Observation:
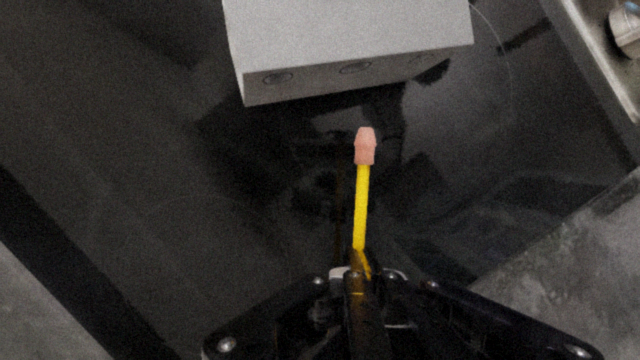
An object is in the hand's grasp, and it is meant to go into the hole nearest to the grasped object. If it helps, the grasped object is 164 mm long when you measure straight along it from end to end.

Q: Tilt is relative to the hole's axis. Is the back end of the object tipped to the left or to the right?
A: left
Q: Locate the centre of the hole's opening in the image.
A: (355, 67)
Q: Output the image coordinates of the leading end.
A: (366, 127)
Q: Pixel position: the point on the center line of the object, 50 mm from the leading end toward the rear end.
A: (361, 207)
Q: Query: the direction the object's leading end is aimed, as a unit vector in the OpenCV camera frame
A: [0.04, -0.99, -0.16]
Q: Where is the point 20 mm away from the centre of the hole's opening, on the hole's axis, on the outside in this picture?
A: (361, 101)
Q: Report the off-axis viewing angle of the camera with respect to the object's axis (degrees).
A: 87 degrees
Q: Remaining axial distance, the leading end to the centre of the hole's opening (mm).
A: 35.3 mm
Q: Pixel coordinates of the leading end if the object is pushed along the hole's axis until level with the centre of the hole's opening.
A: (354, 68)
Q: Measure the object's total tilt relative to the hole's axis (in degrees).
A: 15 degrees
